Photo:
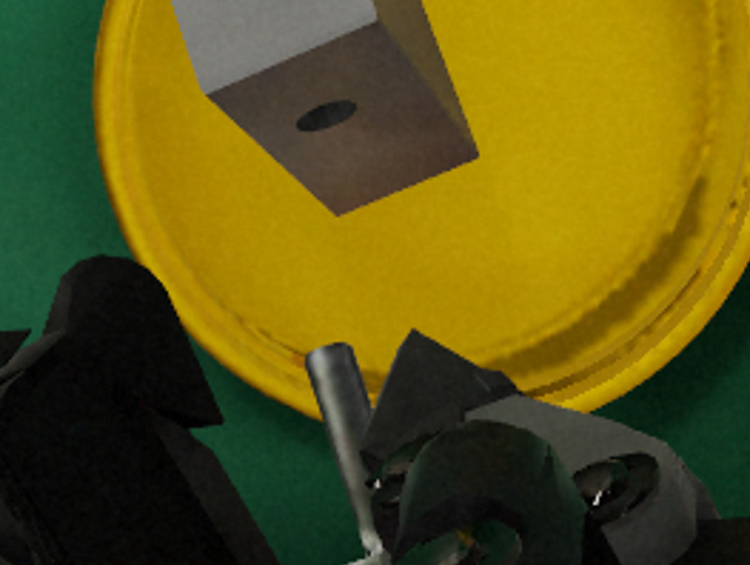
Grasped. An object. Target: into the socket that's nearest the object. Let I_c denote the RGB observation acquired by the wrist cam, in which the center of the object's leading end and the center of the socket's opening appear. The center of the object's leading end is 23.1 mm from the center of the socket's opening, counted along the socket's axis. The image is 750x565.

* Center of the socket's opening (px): (326, 116)
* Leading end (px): (325, 348)
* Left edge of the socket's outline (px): (296, 127)
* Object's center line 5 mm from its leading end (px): (342, 398)
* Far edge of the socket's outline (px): (330, 127)
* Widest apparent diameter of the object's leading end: 51 px
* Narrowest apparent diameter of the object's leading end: 7 px
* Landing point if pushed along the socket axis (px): (252, 132)
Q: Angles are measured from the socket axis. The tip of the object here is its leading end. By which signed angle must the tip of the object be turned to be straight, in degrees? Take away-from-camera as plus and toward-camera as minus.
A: +7°
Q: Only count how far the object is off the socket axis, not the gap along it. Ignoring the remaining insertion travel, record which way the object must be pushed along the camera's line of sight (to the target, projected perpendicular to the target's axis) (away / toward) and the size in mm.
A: Away, 3 mm
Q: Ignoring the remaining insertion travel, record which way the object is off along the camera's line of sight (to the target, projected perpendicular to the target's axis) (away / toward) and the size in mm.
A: Toward, 3 mm
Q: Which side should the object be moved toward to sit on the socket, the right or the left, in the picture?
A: right
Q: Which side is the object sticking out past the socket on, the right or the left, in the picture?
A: left
